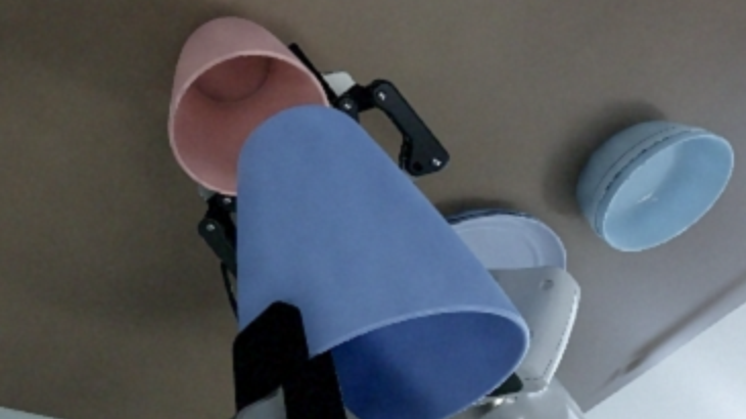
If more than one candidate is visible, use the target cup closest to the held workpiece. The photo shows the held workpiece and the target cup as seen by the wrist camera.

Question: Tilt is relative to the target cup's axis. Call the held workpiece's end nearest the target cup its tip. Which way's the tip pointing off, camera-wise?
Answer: Toward the camera.

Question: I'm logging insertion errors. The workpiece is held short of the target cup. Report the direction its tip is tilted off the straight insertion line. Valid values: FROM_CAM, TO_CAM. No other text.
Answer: TO_CAM

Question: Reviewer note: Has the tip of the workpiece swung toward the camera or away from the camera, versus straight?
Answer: The tip has swung 9° toward the camera.

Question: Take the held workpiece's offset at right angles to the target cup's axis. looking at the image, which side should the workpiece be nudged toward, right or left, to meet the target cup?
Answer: left

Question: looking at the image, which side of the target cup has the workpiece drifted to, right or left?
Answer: right

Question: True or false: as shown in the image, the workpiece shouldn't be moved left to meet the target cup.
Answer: False
